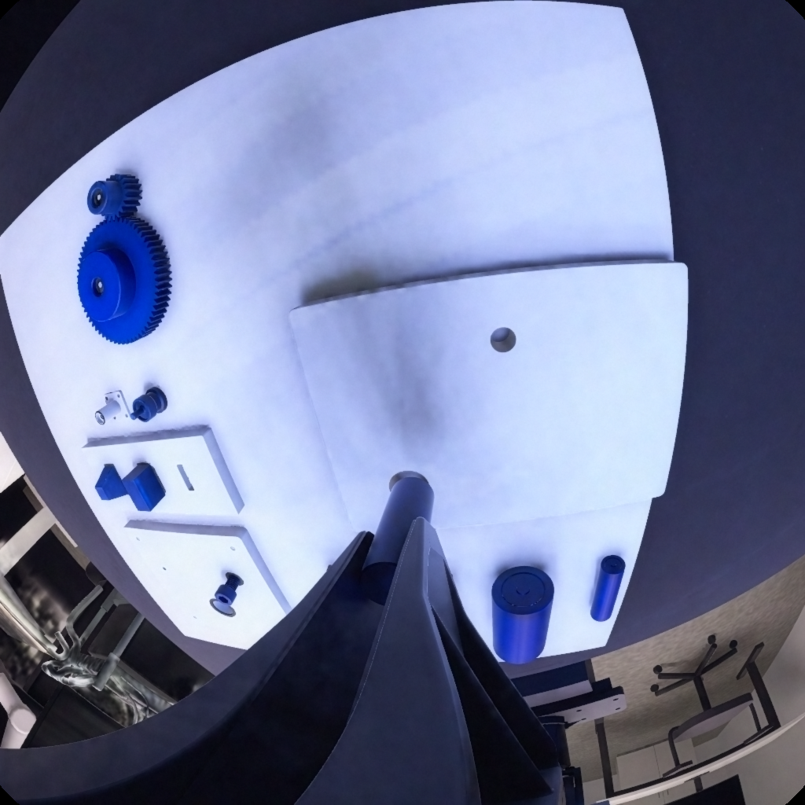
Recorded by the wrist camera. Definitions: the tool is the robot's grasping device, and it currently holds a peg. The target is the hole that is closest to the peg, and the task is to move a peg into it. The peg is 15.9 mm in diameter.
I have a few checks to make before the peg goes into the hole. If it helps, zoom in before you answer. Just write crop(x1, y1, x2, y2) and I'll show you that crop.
crop(240, 390, 550, 700)
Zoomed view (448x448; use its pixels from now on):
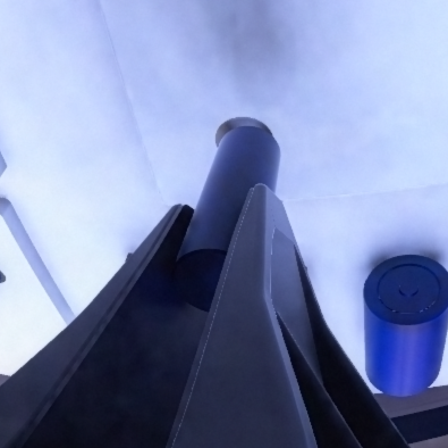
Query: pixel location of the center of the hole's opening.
[244, 141]
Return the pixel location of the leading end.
[249, 153]
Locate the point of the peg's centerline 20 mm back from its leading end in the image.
[238, 196]
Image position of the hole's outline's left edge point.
[215, 136]
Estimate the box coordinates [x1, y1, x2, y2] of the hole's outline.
[215, 117, 273, 163]
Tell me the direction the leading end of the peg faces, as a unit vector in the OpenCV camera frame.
[0.14, -0.25, 0.96]
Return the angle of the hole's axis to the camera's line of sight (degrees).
38
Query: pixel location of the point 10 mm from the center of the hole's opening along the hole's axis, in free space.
[240, 162]
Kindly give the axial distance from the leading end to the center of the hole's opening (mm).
19.6
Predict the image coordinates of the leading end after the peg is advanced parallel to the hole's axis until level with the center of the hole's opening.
[255, 110]
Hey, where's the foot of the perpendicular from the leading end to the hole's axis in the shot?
[237, 185]
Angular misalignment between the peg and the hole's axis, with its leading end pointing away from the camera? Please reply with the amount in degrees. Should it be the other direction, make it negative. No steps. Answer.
9
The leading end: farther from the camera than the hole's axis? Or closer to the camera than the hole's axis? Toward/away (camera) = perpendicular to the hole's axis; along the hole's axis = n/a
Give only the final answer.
closer
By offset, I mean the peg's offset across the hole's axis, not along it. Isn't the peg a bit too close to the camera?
Yes
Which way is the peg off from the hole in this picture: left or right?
right
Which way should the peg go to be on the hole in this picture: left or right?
left
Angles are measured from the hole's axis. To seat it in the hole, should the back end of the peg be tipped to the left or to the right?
right
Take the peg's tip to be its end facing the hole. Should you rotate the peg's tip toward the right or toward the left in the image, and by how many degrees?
Toward the left, 3°
